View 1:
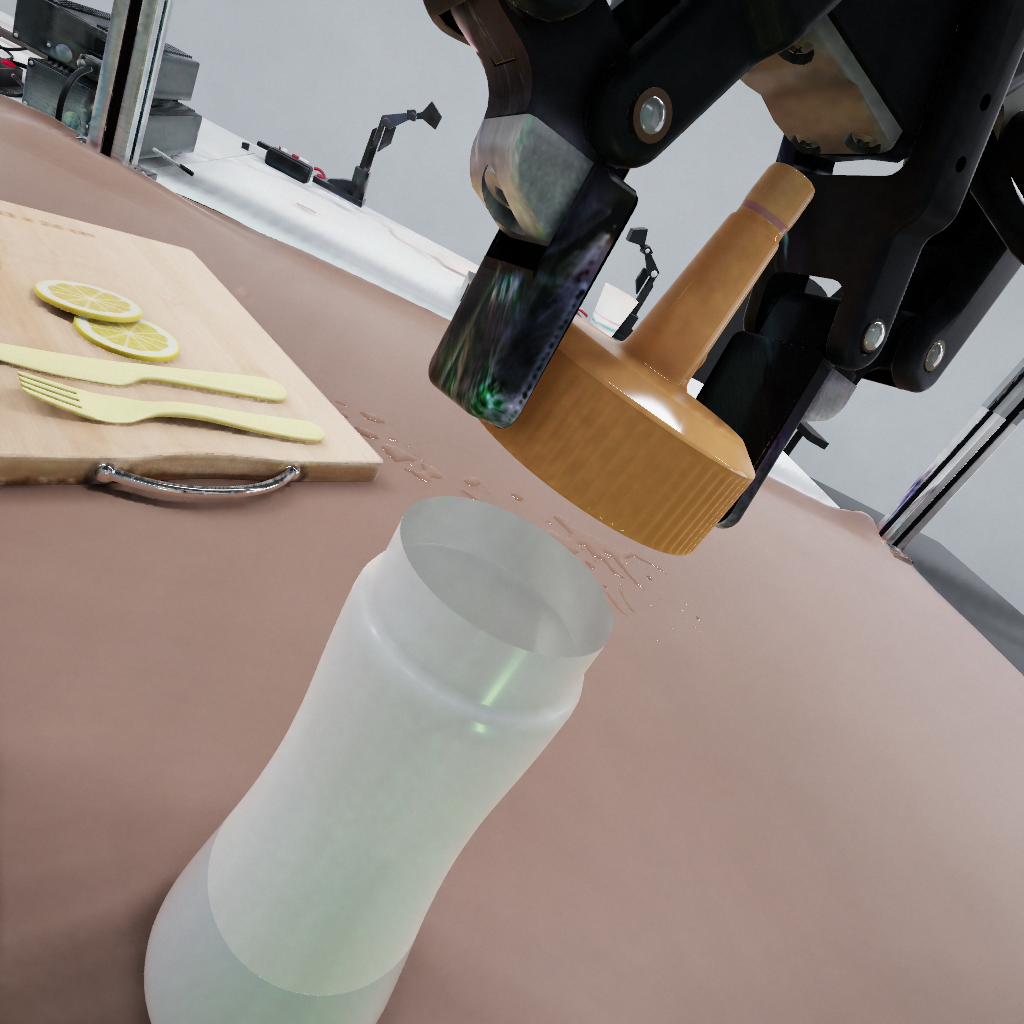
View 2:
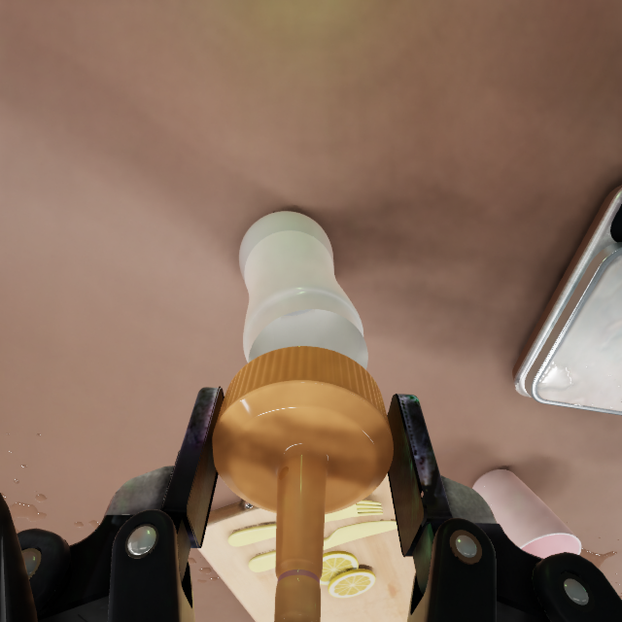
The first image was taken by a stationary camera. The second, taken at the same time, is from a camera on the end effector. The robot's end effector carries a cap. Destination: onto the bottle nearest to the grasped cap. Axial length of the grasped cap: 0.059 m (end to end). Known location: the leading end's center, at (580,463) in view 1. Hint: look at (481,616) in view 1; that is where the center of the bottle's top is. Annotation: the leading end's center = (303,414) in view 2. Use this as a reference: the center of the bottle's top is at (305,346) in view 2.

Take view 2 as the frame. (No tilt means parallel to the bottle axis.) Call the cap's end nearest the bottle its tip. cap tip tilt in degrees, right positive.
7
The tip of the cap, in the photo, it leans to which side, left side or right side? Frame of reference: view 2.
right
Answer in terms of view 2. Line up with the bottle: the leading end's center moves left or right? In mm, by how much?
right, 5.2 mm
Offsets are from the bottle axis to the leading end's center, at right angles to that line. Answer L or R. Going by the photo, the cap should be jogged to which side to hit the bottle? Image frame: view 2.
R
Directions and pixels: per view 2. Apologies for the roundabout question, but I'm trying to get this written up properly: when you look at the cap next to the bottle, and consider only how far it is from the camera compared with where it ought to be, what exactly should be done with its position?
Move it closer to the camera
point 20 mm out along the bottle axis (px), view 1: (526,543)
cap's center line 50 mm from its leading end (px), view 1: (756,227)
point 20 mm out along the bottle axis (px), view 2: (311,373)
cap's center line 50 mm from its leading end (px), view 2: (298,576)
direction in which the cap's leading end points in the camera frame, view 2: [0.00, -0.42, 0.91]
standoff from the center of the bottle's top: 37.7 mm
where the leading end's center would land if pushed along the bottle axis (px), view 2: (294,355)
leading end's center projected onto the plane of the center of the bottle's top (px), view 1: (492,605)
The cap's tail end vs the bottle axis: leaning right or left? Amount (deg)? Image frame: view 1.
right, 5 degrees
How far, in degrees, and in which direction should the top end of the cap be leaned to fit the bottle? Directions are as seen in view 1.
5° to the left
